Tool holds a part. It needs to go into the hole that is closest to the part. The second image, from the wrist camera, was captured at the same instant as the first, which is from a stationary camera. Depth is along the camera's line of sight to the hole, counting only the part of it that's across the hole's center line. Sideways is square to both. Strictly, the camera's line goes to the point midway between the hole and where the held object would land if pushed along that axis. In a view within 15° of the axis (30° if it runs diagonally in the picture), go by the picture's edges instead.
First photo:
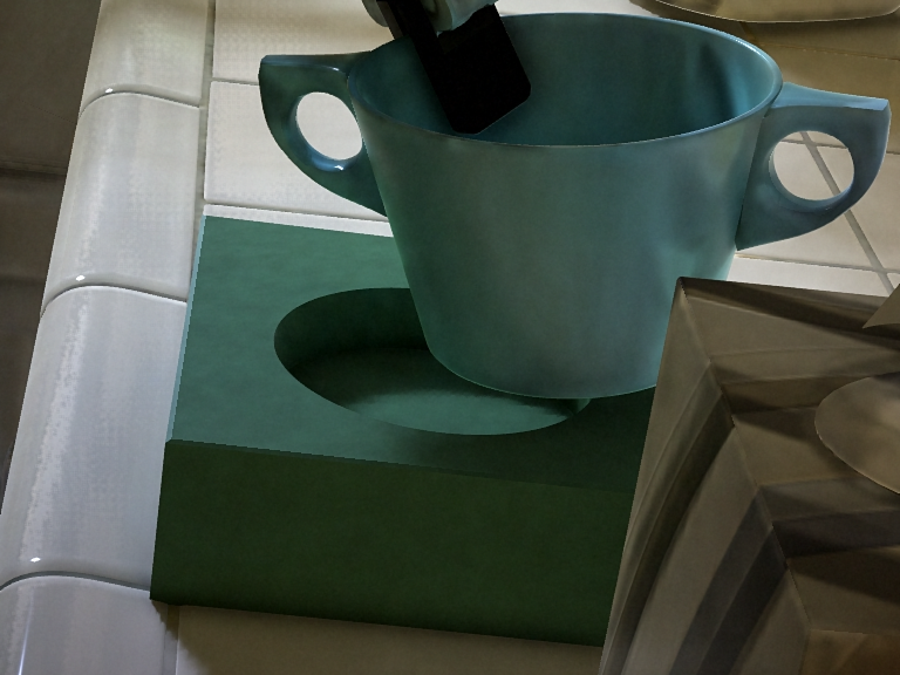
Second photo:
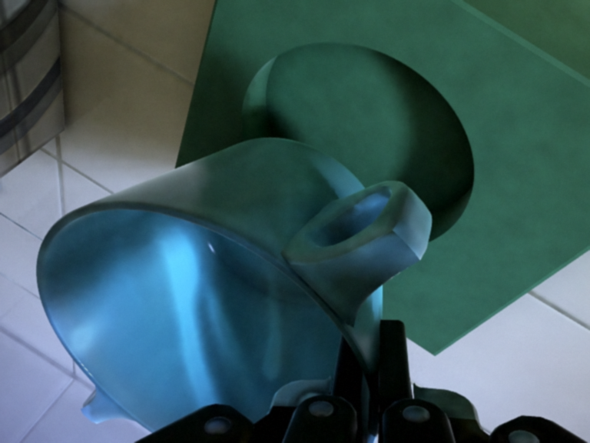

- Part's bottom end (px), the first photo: (566, 341)
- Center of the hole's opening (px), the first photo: (435, 357)
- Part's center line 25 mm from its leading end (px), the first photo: (566, 242)
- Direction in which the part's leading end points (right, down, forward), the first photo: [0.02, 0.91, 0.41]
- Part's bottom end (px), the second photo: (289, 221)
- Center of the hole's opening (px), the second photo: (348, 158)
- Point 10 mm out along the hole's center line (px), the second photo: (335, 177)
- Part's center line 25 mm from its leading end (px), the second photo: (259, 266)
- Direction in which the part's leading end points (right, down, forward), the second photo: [0.37, -0.56, 0.74]
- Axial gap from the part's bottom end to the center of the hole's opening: 10.5 mm
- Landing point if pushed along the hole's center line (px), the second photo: (303, 203)
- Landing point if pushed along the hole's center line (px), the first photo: (559, 380)
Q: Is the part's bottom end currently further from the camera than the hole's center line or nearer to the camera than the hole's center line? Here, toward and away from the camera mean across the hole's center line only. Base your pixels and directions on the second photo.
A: Further
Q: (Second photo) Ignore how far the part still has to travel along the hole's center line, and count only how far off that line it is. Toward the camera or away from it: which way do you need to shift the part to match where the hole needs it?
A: Toward
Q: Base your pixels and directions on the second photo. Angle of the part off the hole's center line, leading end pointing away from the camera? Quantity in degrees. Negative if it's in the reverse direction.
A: 9
